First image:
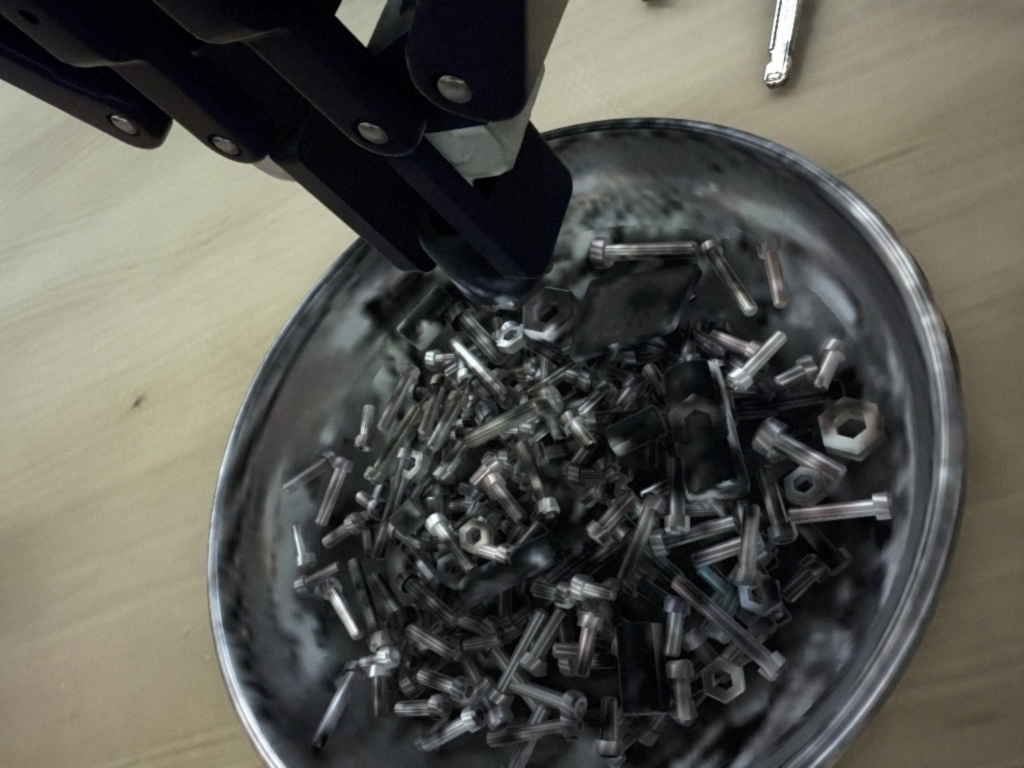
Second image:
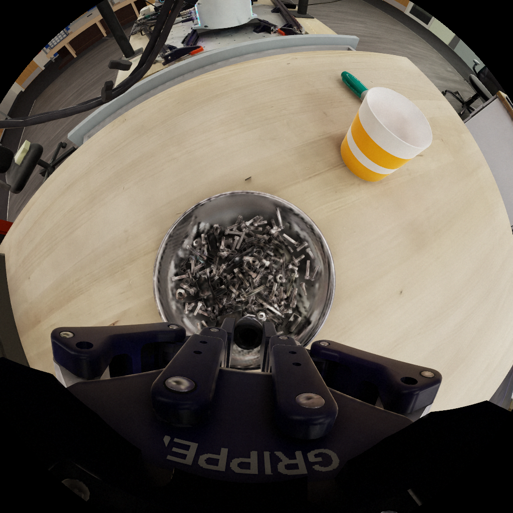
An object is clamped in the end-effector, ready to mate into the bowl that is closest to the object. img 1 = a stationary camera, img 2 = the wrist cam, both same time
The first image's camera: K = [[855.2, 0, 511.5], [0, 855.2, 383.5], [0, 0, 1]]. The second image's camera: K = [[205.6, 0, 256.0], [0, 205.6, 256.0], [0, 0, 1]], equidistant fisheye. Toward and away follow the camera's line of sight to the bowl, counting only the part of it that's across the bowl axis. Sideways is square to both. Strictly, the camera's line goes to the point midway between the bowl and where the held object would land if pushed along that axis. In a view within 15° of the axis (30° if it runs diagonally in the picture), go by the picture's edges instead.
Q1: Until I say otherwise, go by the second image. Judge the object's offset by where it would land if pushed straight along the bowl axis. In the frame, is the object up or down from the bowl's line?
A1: It's down from the line in the frame.

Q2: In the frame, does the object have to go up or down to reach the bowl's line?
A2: It has to go up in the frame.

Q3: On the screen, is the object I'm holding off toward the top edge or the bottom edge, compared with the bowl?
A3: bottom

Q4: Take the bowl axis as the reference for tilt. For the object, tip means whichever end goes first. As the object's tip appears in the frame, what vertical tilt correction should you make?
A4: Tip tilted down

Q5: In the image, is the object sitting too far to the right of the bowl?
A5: Yes

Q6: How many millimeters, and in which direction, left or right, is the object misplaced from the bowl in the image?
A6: 6.7 mm, right
